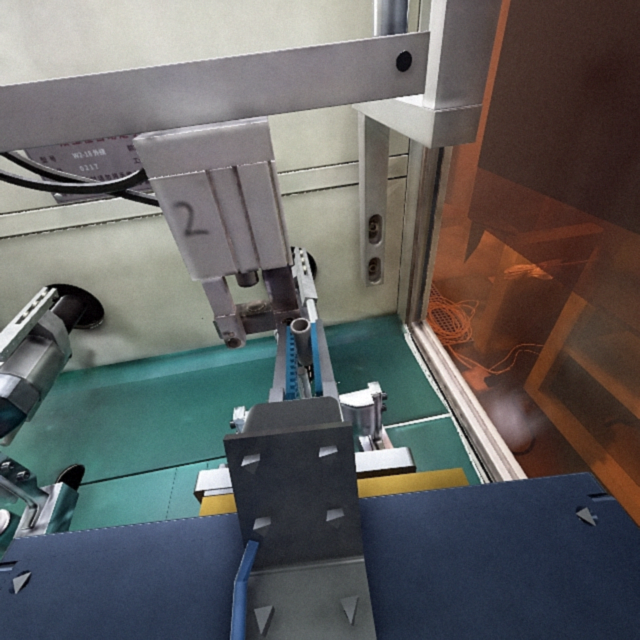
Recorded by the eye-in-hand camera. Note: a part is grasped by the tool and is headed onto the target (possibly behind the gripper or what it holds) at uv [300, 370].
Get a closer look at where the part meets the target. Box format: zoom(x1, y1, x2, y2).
zoom(250, 310, 350, 410)
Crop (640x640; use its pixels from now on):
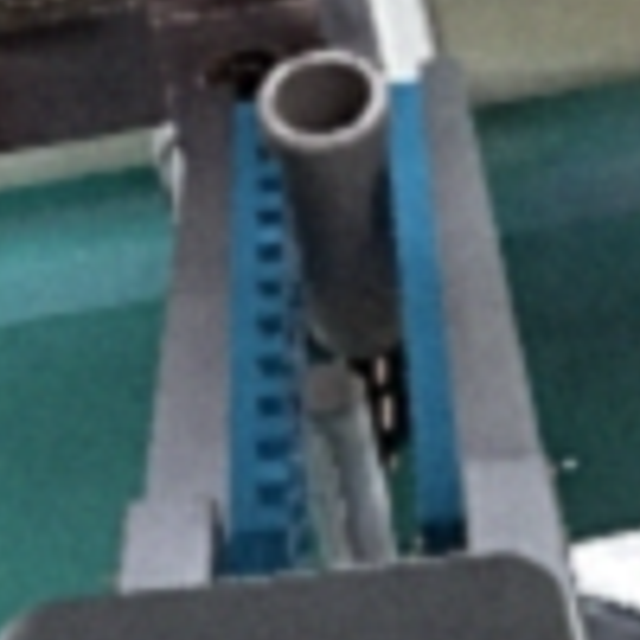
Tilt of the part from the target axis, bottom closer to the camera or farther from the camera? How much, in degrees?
6° farther
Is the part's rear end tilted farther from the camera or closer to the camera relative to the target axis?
closer
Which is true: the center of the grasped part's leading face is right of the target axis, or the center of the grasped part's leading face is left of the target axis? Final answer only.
right
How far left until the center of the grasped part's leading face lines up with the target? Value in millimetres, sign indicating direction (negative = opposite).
4.6
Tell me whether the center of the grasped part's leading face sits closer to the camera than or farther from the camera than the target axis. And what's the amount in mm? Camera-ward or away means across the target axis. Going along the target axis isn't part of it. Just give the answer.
1.2 mm farther
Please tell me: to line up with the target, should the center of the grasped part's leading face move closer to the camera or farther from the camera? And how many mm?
1.2 mm closer
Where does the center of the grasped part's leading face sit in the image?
(360,317)
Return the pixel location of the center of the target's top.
(323,386)
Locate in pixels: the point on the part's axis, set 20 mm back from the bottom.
(336,179)
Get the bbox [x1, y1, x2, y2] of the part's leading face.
[310, 277, 411, 360]
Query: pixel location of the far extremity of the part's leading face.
(352,278)
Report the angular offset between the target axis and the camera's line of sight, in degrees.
41
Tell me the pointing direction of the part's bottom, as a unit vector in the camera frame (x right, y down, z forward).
[0.07, 0.68, 0.73]
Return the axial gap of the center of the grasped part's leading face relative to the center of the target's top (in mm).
6.9
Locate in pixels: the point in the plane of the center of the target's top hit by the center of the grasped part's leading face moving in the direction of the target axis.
(370,367)
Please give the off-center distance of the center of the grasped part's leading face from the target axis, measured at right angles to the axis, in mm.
4.8
